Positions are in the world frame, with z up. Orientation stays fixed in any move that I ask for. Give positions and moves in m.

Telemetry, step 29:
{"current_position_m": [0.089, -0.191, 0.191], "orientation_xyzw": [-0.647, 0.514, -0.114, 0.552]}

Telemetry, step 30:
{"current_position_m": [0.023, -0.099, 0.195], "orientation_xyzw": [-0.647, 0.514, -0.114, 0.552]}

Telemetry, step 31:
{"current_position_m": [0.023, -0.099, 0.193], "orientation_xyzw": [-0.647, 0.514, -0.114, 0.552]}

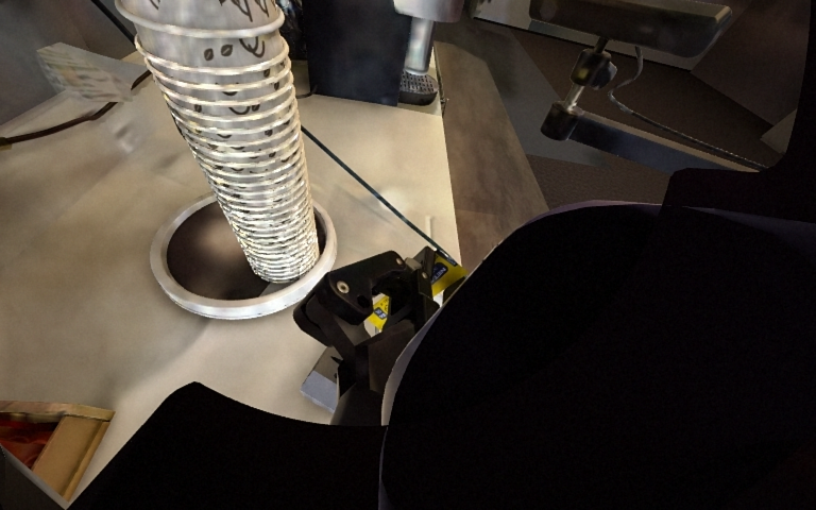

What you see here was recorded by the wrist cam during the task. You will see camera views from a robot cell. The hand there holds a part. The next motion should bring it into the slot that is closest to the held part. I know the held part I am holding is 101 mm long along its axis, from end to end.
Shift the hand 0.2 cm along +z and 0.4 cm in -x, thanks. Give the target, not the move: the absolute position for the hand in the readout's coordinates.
[0.019, -0.099, 0.195]
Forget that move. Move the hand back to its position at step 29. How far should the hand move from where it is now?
[0.066, -0.092, -0.002]
